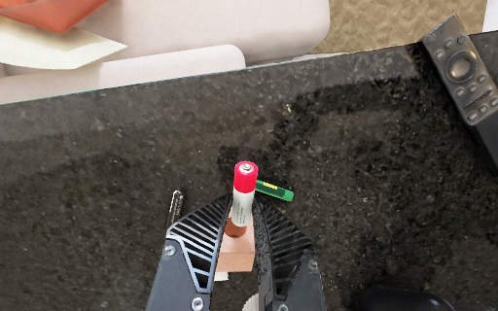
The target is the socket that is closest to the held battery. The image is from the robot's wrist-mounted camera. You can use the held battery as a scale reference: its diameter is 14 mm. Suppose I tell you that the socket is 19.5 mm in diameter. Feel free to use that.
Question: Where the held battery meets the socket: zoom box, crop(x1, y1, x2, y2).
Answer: crop(180, 150, 290, 260)
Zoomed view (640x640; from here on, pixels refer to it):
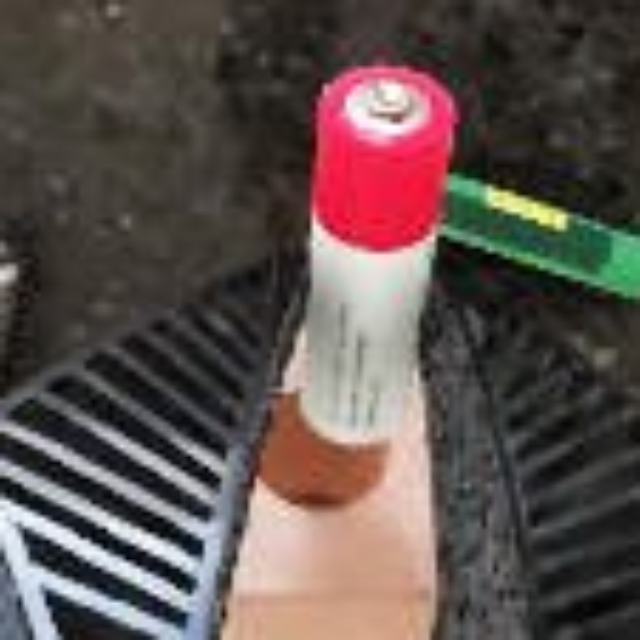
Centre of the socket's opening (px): [320, 445]
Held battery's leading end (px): [354, 400]
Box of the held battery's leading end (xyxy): [299, 356, 410, 447]
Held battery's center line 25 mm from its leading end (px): [370, 264]
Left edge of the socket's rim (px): [249, 440]
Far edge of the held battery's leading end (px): [357, 356]
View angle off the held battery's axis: 37.5°
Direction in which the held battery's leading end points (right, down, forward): [-0.09, 0.80, 0.59]
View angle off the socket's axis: 31.5°
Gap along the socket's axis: 1.94 cm
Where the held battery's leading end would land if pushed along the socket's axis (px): [347, 481]
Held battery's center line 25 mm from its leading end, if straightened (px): [366, 276]
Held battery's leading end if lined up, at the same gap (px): [325, 363]

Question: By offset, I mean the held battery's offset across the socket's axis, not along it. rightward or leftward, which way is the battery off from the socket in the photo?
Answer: rightward

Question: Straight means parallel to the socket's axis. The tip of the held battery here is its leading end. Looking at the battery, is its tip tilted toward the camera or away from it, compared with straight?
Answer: toward

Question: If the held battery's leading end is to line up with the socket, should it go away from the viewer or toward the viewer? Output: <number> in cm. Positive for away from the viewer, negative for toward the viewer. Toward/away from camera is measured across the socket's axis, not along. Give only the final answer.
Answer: 0.52

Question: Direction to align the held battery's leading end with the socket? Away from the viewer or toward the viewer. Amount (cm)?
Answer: Away, 0.52 cm
